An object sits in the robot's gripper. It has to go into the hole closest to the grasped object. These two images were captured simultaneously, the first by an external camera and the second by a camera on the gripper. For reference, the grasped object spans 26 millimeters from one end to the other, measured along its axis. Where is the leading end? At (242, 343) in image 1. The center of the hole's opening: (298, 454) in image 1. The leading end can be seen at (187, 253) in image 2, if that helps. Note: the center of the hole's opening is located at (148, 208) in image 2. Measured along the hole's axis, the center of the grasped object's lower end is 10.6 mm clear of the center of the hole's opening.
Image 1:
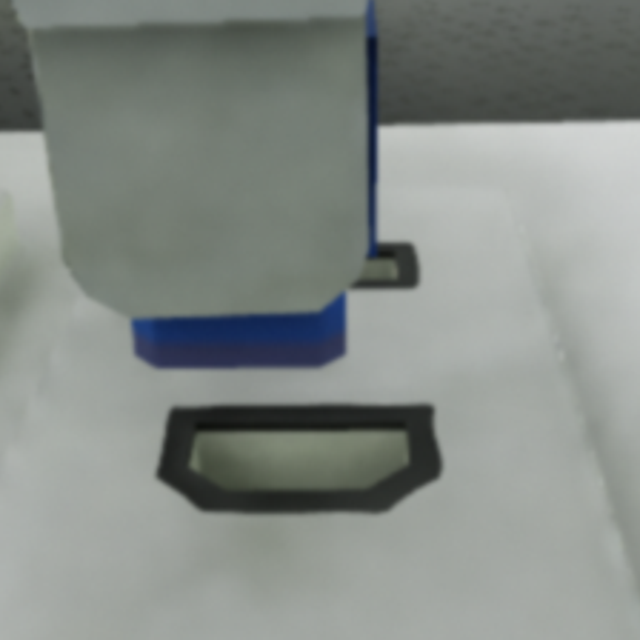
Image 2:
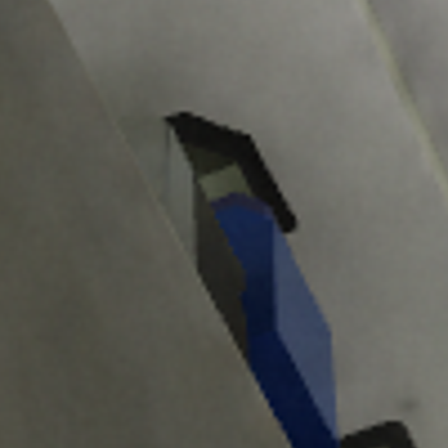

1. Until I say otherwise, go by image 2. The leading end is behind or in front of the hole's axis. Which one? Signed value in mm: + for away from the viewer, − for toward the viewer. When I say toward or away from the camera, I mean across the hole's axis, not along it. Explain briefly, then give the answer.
Image 2: leading end at (187, 253), hole at (148, 208)
Image 1: leading end at (242, 343), hole at (298, 454)
Let g be the gap along the axis, d the offset away from image 2's camera, and s the offset to the right in image 2
s ≈ 3.6 mm
In image 2 it looks 3.7 mm out along the axis: 0.51 g + 0.86 d - 0.02 s = 3.7
In image 1 it looks 8.9 mm out along the axis: 0.83 g + 0.48 d + 0.29 s = 8.9
Solving: g = 10.5 mm, d = -1.9 mm
=> -1.9
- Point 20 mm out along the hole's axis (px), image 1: (289, 234)
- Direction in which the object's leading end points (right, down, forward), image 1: [0.02, 0.90, 0.44]
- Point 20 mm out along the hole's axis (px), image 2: (140, 330)
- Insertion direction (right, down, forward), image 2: [0.00, -0.46, 0.89]
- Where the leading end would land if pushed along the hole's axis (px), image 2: (189, 191)
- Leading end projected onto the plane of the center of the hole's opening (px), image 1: (249, 455)
